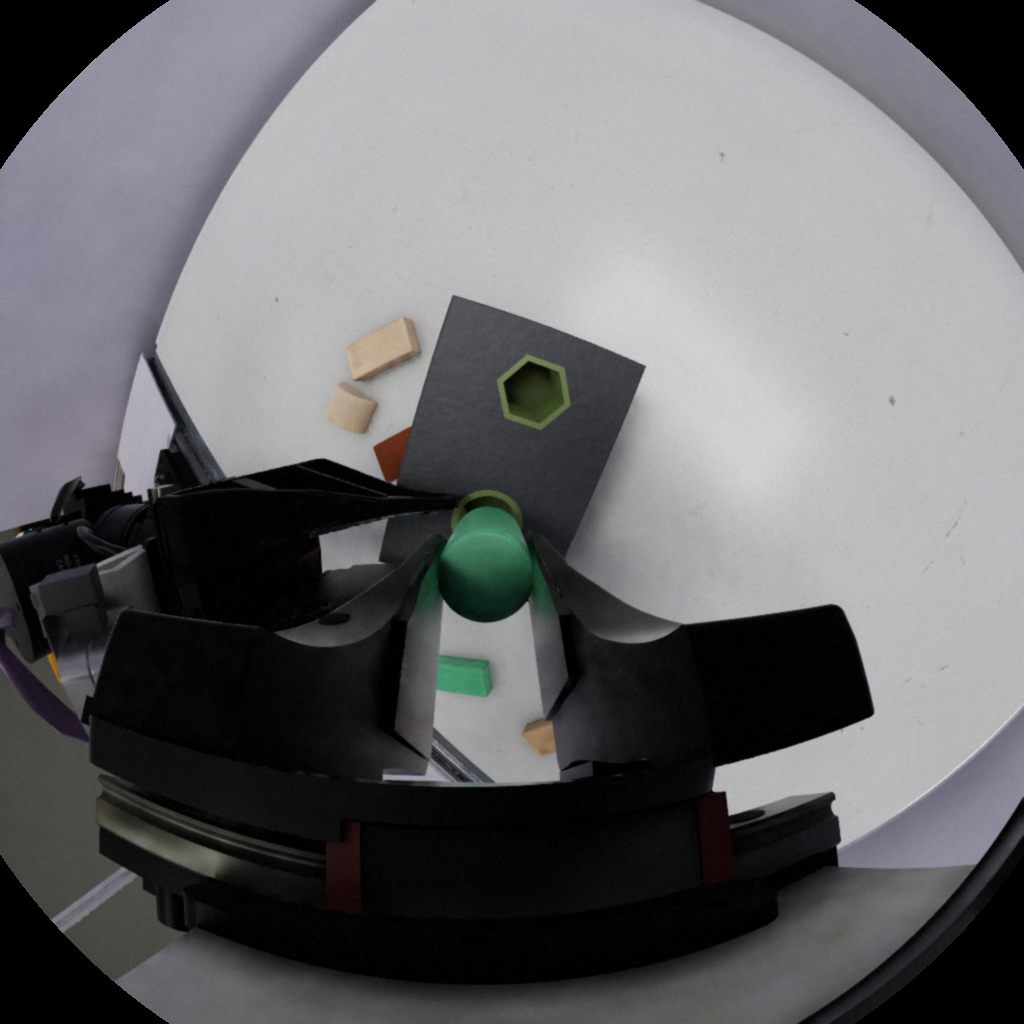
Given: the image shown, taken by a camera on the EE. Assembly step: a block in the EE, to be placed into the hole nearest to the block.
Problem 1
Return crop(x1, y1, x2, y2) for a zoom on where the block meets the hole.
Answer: crop(360, 430, 640, 710)
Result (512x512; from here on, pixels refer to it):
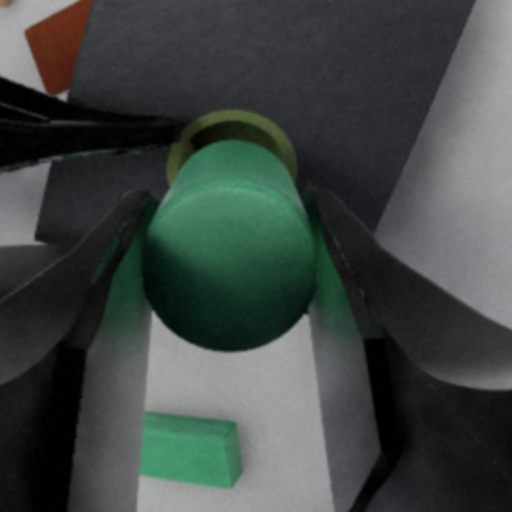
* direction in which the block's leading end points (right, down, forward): [-0.05, -0.11, 0.99]
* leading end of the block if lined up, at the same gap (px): (231, 230)
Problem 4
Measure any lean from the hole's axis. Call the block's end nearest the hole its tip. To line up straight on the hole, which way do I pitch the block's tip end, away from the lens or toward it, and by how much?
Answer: Toward the lens, 17°
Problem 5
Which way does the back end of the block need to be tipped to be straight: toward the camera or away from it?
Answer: The back end needs to be tipped away from the camera.
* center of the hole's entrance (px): (232, 171)
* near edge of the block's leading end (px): (234, 139)
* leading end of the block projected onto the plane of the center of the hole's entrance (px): (233, 146)
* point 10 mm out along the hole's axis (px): (232, 187)
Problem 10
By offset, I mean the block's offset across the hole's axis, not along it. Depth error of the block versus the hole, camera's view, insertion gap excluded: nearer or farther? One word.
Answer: nearer
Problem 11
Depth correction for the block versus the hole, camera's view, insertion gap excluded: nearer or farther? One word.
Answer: farther
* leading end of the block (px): (233, 201)
